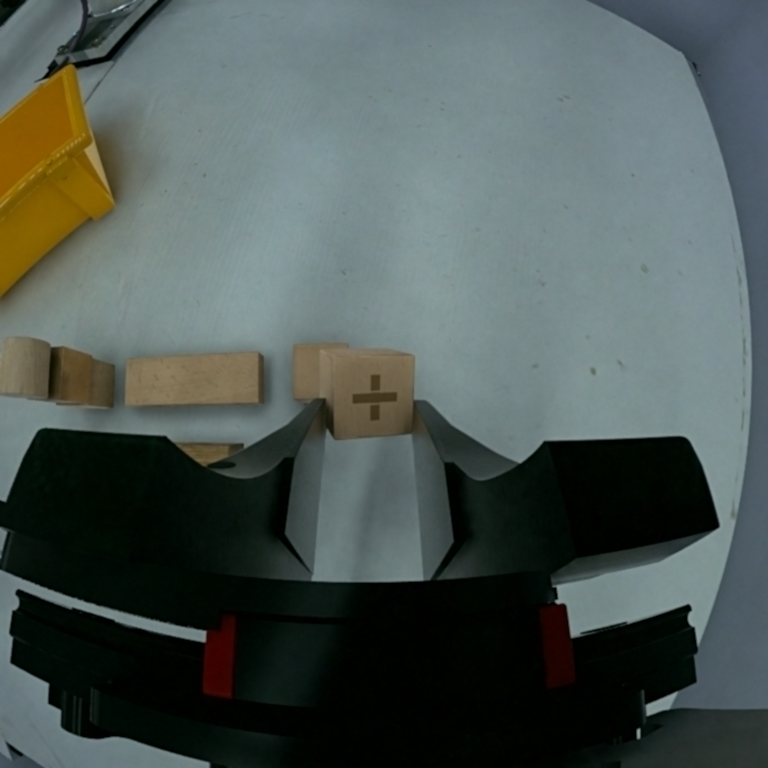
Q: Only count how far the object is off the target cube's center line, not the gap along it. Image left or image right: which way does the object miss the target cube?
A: Image right

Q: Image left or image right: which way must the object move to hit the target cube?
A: Image left

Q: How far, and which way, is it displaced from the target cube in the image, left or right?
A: 17.6 mm right

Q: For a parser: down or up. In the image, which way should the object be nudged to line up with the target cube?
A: up

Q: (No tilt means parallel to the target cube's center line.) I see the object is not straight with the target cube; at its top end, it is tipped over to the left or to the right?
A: It is tipped to the right.

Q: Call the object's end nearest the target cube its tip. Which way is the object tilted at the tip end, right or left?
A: Left

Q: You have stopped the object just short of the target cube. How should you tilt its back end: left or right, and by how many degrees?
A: Left, 14°

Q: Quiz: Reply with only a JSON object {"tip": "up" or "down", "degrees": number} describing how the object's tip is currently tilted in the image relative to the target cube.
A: {"tip": "up", "degrees": 16}

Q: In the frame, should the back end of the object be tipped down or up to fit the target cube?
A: up
